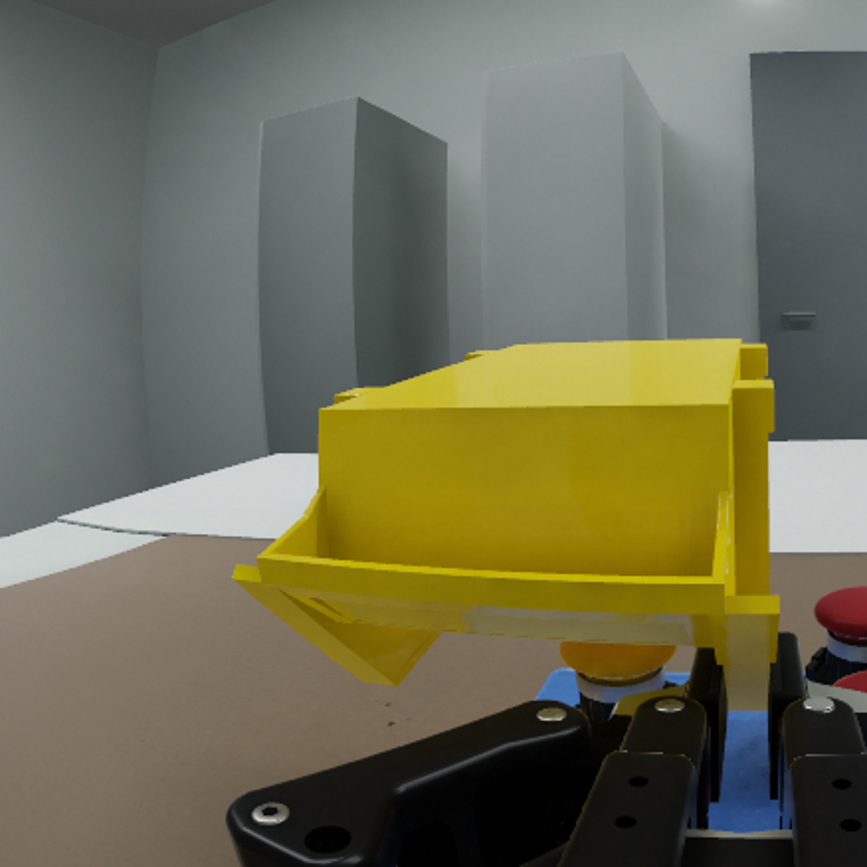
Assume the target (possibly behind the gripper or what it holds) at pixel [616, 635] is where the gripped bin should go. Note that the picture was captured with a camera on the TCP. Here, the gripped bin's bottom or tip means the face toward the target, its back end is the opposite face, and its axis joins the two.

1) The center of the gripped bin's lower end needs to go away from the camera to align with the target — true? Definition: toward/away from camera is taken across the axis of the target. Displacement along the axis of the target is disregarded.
No

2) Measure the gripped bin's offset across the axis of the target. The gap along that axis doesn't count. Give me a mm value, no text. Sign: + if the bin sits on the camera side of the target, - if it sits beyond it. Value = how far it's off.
-7

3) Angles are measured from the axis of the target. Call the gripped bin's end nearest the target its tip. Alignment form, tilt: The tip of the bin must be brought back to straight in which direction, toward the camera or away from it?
The tip must be brought back 4° toward the camera.

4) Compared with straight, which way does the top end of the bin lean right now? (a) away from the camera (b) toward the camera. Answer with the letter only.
b

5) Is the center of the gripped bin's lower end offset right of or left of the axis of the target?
Left

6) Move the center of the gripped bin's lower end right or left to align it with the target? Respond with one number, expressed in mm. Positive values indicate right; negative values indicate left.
3
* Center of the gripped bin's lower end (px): [605, 587]
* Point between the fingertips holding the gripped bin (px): [748, 676]
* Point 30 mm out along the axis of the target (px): [610, 551]
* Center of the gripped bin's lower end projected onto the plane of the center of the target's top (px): [608, 627]
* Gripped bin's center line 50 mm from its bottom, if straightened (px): [595, 441]
